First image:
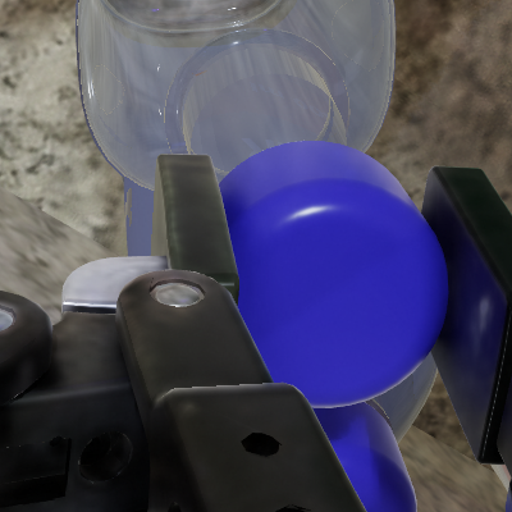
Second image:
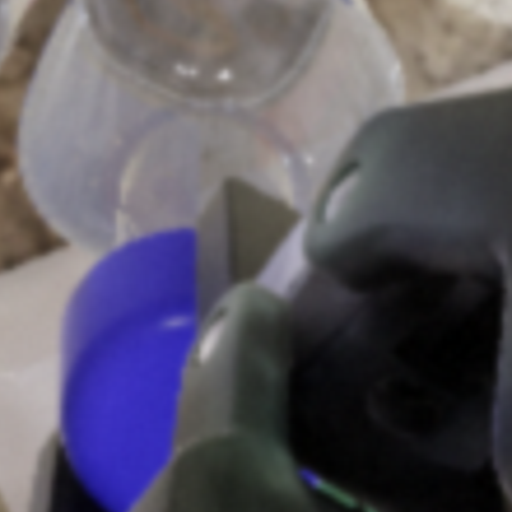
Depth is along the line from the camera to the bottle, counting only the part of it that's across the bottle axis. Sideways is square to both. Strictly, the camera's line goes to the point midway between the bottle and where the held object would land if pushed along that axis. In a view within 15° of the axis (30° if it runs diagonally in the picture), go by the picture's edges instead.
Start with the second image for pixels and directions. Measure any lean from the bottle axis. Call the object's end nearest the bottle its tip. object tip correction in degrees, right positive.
5
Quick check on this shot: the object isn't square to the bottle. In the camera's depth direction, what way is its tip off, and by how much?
Toward the camera, 2°
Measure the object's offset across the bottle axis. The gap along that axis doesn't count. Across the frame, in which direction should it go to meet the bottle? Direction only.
right
